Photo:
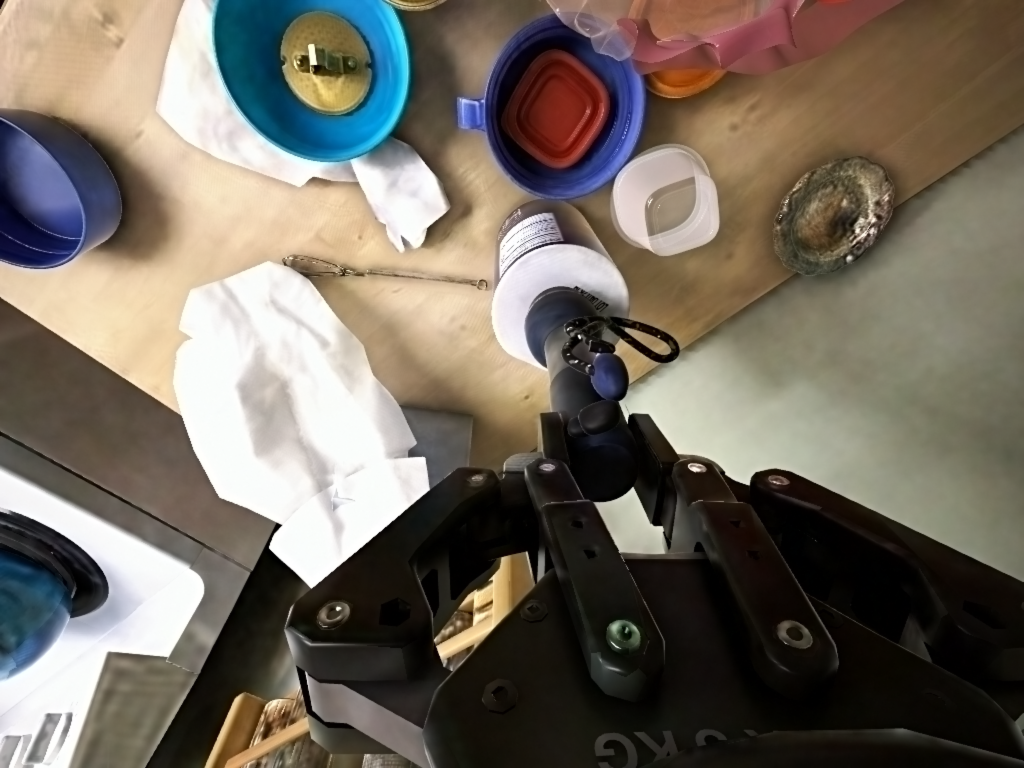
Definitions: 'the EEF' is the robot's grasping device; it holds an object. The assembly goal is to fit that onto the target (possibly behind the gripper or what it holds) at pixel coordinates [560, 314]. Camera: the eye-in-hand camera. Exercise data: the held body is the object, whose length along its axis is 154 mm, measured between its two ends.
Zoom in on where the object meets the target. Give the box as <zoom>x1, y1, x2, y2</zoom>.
<zoom>380, 170, 760, 550</zoom>
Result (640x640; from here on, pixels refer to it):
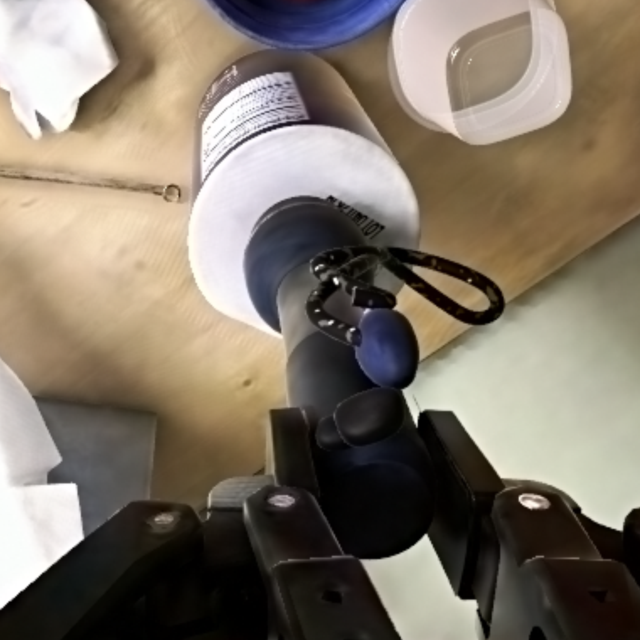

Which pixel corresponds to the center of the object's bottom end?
(302, 248)

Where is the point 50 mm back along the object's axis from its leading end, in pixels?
(316, 301)

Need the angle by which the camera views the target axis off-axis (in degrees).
24°

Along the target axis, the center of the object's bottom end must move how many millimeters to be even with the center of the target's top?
6.0 mm

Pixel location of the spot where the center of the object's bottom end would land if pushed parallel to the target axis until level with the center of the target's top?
(300, 241)

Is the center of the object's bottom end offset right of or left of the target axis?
left

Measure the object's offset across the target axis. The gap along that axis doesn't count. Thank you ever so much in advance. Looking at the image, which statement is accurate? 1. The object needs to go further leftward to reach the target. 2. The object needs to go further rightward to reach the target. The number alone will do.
2

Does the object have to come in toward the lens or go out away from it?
out

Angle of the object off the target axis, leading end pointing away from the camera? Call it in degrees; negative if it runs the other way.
5
